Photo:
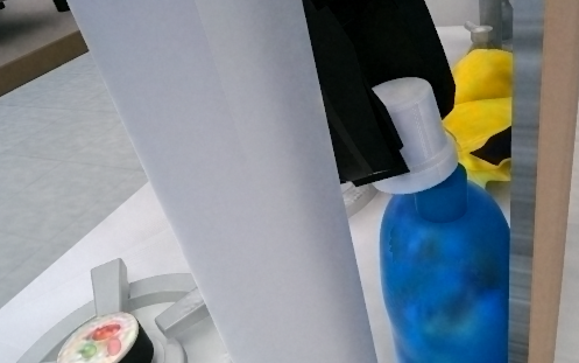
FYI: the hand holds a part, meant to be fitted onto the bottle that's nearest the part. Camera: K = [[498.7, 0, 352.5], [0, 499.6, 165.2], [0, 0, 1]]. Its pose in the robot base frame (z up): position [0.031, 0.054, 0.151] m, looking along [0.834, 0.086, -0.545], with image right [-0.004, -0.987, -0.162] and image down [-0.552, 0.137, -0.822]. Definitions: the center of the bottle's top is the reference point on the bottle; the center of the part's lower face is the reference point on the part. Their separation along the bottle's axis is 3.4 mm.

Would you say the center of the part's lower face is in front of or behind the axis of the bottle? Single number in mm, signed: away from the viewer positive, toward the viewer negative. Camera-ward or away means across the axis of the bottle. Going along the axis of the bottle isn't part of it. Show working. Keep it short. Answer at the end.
Lower end at (413, 167), bottle at (439, 172)
Gap along the axis ≈ 3.4 mm
Pushed straight on, it lands at (414, 177)
Its miss has a component of 2.5 px toward the viewer
Scale that way ≈ 2.03 px/mm
Offset = 2.5 / 2.03 = 1.2 mm
Answer: -1.2

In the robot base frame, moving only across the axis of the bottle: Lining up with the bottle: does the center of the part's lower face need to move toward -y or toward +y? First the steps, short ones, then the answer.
Move to the right ≈ 7.0 mm, along [-0.07, -1.00, 0.00]
Move away from the viewer ≈ 1.2 mm, along [1.00, -0.07, 0.00]
y: 7.0 × -1.0 + 1.2 × -0.07 = -7.1 mm
Answer: -y

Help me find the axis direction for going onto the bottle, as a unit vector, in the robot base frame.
[0.00, 0.00, -1.00]

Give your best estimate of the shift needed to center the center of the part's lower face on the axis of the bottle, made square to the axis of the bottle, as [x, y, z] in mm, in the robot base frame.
[0.8, -7.0, 0.0]

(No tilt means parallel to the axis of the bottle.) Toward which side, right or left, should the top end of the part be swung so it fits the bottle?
right

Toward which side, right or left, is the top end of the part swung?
left

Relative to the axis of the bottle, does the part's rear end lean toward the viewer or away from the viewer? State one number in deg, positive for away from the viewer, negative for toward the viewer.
3

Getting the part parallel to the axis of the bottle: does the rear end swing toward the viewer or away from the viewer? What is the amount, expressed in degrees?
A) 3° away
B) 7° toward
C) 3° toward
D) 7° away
C
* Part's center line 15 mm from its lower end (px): (400, 121)
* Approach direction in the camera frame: [0.16, 0.82, 0.55]
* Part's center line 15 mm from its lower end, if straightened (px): (408, 121)
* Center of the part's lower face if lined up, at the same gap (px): (438, 163)
